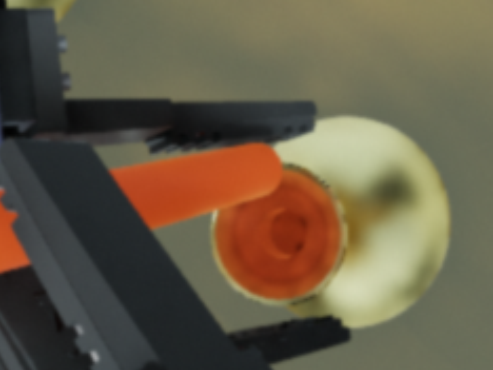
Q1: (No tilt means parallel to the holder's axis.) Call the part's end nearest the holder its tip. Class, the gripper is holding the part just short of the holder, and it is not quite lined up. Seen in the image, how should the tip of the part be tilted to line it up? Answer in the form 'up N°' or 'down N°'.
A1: down 6.4°
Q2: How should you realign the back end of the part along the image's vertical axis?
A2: Tilt it up
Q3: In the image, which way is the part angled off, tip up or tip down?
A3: Tip up
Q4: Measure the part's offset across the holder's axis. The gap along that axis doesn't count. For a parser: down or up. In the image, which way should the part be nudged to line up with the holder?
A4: down
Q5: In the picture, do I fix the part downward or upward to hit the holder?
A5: Fix it downward in the picture.
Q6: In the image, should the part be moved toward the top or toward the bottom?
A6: Bottom
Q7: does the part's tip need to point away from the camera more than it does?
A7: yes
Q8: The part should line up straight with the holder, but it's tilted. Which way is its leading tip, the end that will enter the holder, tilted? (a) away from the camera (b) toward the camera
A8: b
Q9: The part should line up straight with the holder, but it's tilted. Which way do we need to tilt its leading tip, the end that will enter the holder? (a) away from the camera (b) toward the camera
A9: a
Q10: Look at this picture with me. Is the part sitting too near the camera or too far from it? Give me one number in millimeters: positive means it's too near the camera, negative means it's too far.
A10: +5.3 mm
